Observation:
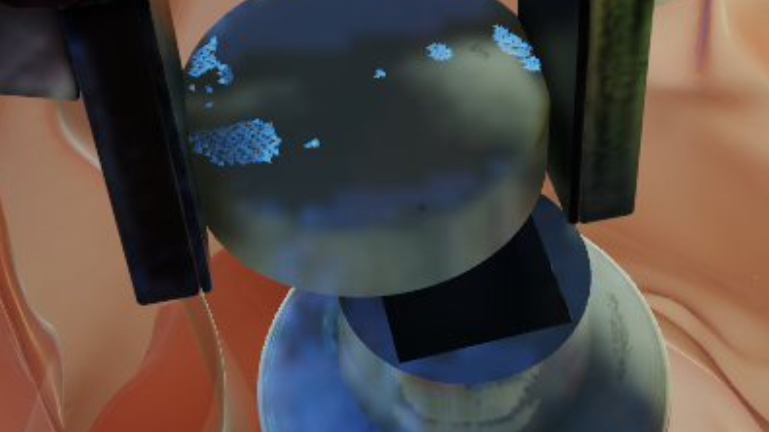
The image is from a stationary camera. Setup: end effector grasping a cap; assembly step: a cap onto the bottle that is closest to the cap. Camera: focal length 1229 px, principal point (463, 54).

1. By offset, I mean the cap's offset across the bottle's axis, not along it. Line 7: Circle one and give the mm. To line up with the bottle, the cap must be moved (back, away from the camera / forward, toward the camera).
Forward, toward the camera, 2.6 mm

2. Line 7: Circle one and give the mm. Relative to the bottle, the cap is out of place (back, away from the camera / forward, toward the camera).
Back, away from the camera, 2.6 mm

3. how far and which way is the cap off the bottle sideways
10.2 mm left

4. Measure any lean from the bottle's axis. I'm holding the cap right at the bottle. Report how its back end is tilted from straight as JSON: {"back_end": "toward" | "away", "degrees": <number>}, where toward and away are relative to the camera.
{"back_end": "away", "degrees": 2}

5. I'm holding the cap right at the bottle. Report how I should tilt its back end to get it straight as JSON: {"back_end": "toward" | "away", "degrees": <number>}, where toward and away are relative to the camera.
{"back_end": "toward", "degrees": 2}

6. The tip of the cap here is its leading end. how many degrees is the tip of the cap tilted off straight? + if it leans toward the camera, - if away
+2°
